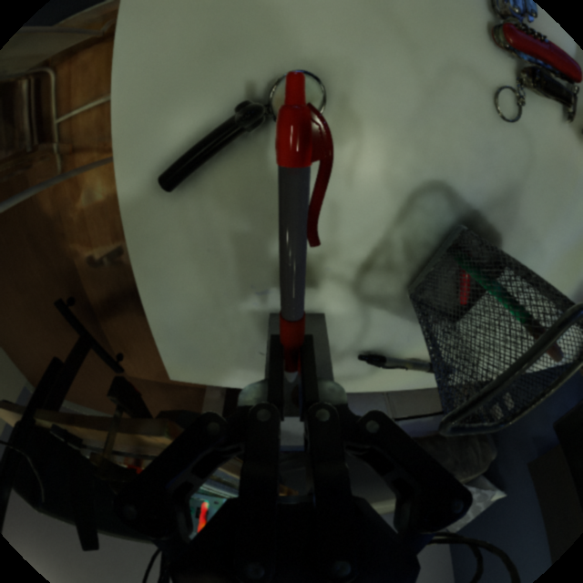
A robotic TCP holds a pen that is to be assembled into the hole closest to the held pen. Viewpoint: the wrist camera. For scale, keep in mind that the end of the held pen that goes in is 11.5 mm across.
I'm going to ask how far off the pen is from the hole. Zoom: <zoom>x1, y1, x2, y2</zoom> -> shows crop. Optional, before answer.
<zoom>230, 320, 350, 440</zoom>
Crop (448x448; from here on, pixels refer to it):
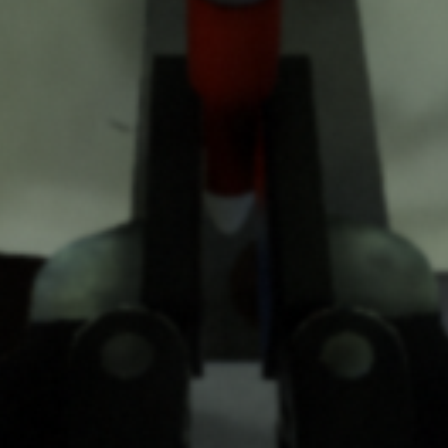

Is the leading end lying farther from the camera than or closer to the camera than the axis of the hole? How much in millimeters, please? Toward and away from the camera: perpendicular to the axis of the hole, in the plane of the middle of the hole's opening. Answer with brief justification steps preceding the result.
Leading end at (228, 222), hole at (296, 283)
Gap along the axis ≈ 5.0 mm
Pushed straight in, it lands at (228, 239)
Its miss has a component of 39.6 px farther from the camera
Scale that way ≈ 5.38 px/mm
Offset = 39.6 / 5.38 = 7.4 mm
Answer: 7.4 mm farther
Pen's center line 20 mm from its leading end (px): (229, 150)
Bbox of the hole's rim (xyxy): [241, 238, 351, 331]
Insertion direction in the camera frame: [-0.01, 0.79, 0.61]
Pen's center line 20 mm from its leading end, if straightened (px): (229, 145)
